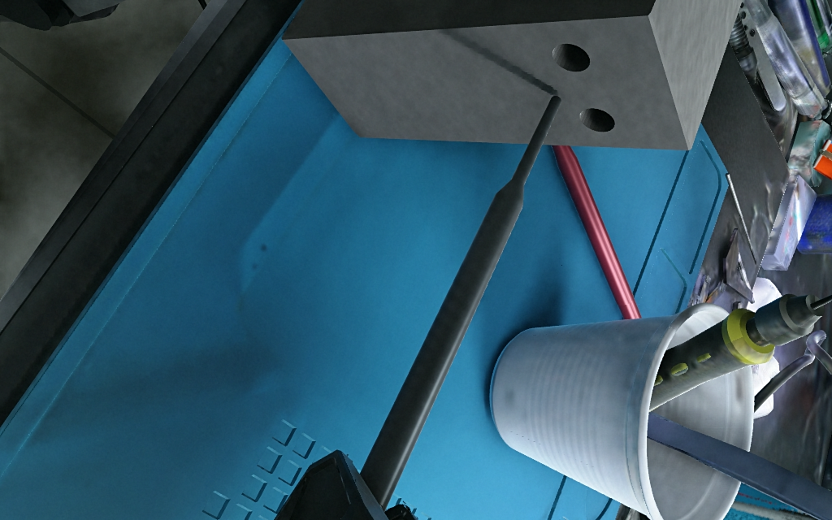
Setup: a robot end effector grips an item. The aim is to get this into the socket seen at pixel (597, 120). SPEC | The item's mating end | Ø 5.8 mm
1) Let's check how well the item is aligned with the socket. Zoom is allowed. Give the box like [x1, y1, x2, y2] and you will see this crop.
[480, 10, 710, 240]
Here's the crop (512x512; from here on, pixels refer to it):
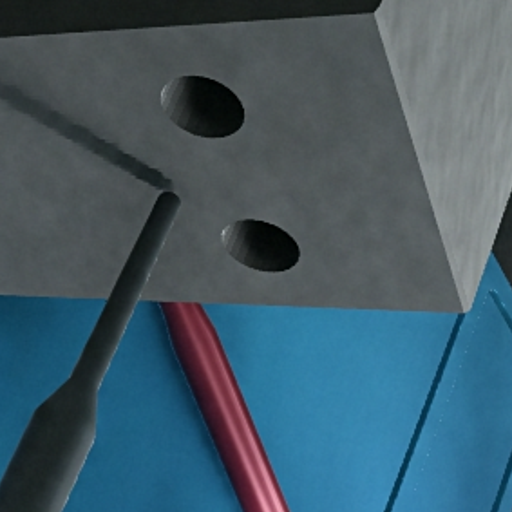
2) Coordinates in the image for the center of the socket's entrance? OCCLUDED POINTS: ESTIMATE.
(260, 246)
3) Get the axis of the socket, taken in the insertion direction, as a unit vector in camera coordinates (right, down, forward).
[0.40, -0.84, 0.37]
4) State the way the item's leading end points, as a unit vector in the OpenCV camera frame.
[0.39, -0.72, 0.58]
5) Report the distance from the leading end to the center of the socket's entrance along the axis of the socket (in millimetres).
2 mm
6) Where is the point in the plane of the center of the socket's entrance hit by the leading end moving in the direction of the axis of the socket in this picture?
(175, 188)
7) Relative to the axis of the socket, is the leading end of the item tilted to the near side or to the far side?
Far side
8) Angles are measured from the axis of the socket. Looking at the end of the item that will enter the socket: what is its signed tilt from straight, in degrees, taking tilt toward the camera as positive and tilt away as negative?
-14°
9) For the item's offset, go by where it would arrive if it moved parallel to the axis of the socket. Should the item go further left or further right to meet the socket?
right
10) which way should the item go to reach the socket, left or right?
right
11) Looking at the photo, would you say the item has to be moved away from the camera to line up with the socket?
Yes
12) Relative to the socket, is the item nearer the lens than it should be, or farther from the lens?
Nearer
